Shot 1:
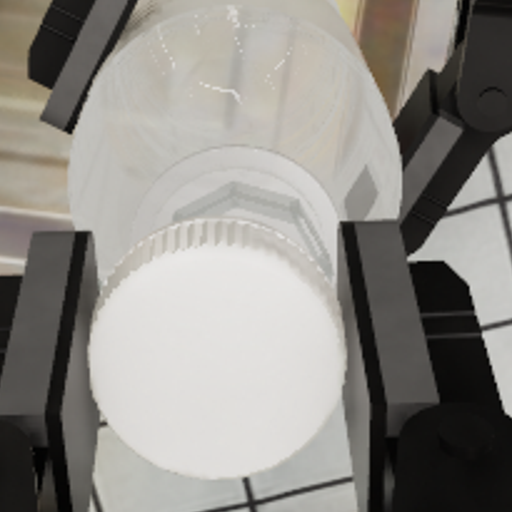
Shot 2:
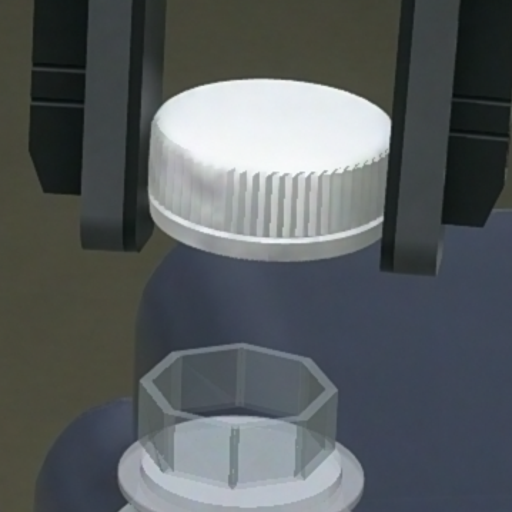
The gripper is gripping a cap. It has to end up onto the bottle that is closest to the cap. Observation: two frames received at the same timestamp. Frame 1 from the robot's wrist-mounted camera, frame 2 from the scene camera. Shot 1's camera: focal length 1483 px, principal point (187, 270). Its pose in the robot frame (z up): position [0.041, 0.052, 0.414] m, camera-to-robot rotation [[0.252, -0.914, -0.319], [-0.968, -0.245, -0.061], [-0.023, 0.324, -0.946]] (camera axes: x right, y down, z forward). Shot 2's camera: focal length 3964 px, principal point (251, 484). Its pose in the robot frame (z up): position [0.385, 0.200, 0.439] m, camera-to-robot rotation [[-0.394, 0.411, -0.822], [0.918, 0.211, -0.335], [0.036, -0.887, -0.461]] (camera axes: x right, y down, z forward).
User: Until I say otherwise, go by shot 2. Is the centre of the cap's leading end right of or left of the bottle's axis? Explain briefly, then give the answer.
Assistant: Leading end at (270, 214), bottle at (237, 385)
Gap along the axis ≈ 24.5 mm
Pushed straight on, it lands at (262, 397)
Its miss has a component of 25.5 px right
Scale that way ≈ 8.1 px/mm
Offset = 25.5 / 8.1 = 3.1 mm
=> Right

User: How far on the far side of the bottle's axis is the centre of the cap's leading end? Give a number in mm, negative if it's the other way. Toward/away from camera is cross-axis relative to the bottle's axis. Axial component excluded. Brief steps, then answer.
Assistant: Shot 2: leading end at (270, 214), bottle at (237, 385)
Shot 1: leading end at (217, 328), bottle at (243, 281)
Let g be the gap along the axis, d the offset away from shot 2's camera, and s the offset to the right in shot 2
s ≈ 3.1 mm
In shot 2 it looks 20.7 mm out along the axis: 0.9 g + 0.44 d = 20.7
In shot 1 it looks 5.5 mm out along the axis: 0.33 g + 0.94 d + 0.08 s = 5.5
Solving: g = 24.5 mm, d = -3.0 mm
=> -3.0
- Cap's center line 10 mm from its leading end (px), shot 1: (216, 362)
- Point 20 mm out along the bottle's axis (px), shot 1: (246, 335)
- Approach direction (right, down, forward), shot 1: [0.02, -0.32, 0.95]
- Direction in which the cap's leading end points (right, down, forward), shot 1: [0.03, -0.34, 0.94]
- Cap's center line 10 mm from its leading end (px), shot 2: (274, 136)
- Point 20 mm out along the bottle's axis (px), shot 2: (243, 237)
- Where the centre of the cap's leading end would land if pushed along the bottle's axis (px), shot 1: (218, 263)

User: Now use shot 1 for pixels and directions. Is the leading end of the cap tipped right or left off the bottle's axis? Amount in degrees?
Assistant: 0°
